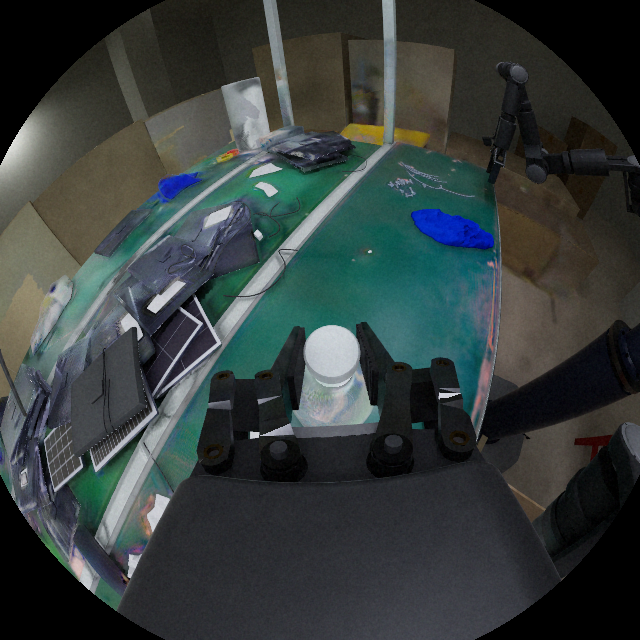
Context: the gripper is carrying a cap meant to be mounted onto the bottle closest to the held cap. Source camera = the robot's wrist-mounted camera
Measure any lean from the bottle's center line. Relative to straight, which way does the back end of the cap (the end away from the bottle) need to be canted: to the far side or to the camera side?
Far side
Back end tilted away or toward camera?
toward
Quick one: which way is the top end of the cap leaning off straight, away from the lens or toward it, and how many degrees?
Toward the lens, 7°
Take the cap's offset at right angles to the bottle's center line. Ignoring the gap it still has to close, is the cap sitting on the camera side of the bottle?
No
